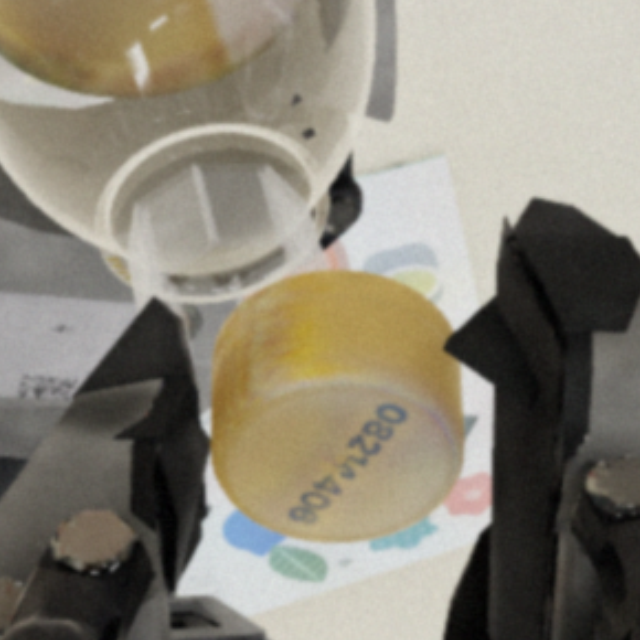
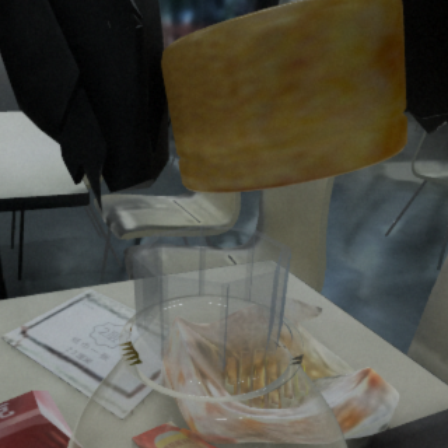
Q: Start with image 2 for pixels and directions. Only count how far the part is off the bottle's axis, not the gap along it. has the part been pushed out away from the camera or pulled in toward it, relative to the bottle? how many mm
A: pushed out away from the camera, 2.0 mm
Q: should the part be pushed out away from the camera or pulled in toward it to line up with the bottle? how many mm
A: pulled in toward the camera, 2.0 mm
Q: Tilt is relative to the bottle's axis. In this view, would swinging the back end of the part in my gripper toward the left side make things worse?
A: Yes
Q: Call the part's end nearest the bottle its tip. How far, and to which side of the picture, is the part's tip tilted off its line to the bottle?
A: 13° to the right
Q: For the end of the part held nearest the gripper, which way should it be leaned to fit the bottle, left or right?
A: right
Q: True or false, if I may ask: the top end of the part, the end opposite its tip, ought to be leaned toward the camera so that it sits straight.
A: True
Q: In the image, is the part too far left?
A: No
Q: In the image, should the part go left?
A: Yes
